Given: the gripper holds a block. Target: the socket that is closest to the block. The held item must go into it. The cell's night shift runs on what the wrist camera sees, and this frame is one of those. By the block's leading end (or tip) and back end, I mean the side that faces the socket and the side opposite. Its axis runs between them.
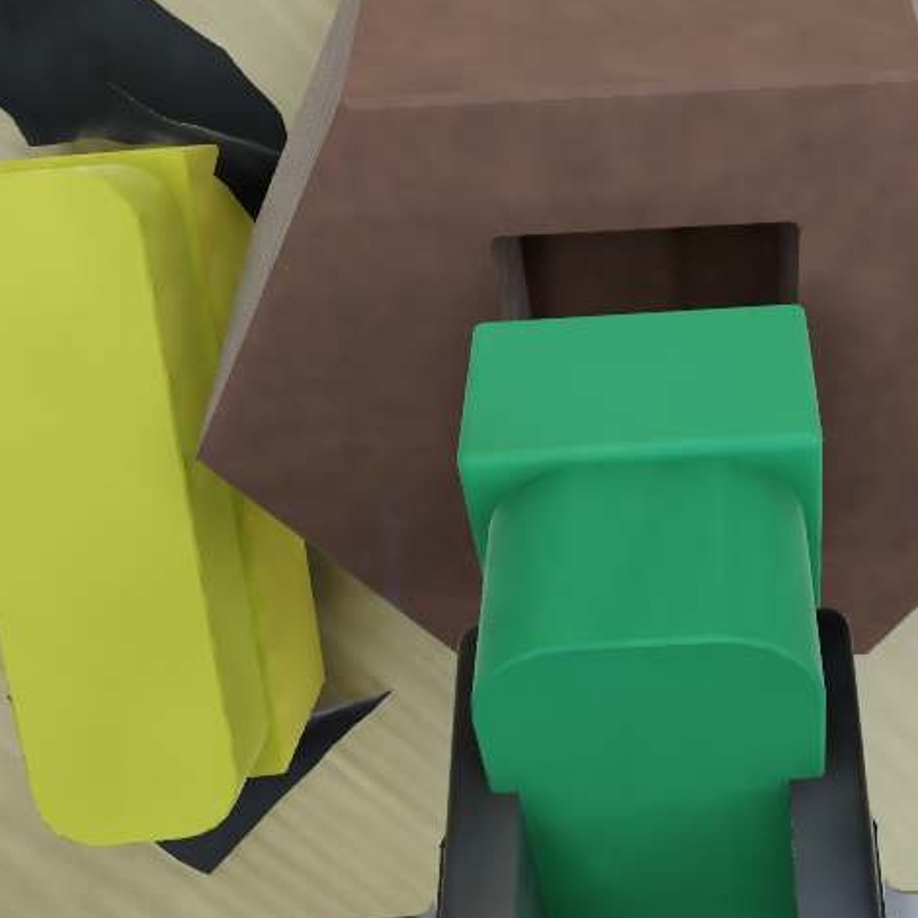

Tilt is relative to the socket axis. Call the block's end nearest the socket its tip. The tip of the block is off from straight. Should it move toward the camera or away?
toward
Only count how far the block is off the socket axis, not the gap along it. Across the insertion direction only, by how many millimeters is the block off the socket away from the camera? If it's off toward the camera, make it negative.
-8.2 mm
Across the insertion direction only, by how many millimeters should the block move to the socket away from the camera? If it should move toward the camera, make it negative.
+8.2 mm
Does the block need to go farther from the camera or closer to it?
Farther from the camera, by 8.2 mm.
